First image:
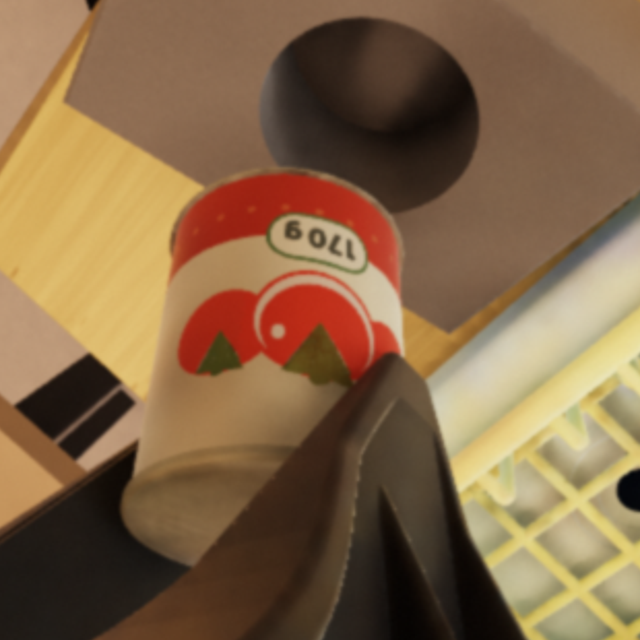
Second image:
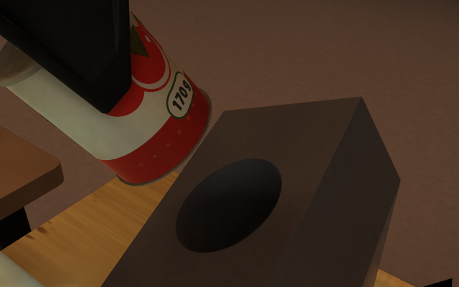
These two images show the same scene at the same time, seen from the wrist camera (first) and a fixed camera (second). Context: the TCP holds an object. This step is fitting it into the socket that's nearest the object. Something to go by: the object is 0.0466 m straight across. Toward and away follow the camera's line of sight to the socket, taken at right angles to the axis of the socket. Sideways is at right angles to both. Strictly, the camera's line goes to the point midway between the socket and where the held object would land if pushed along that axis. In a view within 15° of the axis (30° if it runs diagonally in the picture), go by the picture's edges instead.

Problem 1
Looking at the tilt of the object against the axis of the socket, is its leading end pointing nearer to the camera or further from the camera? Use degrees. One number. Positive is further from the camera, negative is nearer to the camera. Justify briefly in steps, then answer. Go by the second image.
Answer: If it were straight, the object would be seen about 65° from end-on
It's seen about 58° from end-on
Its back end leans 65 - 58 = 7° nearer to the camera, so its leading end points further from the camera
Final answer: +7
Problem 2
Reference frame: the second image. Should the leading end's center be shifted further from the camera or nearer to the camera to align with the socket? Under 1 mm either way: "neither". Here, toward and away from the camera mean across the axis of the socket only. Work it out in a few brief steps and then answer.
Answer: The second image: leading end at (161, 134), socket at (226, 202)
The first image: leading end at (286, 259), socket at (366, 127)
Let g be the gap along the axis, d the offset away from the second image's camera, and s the offset to the right in the second image
s ≈ -3.9 mm
In the second image it looks 35.6 mm out along the axis: 0.81 g + 0.58 d + 0.01 s = 35.6
In the first image it looks -8.6 mm across the axis (right is positive): -0.81 d - 0.58 s = -8.6
Solving: g = 34.4 mm, d = 13.4 mm
Final answer: nearer
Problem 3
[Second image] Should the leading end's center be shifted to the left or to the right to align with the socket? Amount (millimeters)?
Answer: right, 3.9 mm
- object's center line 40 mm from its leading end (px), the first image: (276, 431)
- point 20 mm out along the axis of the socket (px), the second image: (200, 167)
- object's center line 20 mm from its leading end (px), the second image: (126, 101)
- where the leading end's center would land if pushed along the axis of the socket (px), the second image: (207, 193)
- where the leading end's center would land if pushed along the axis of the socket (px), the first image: (319, 157)
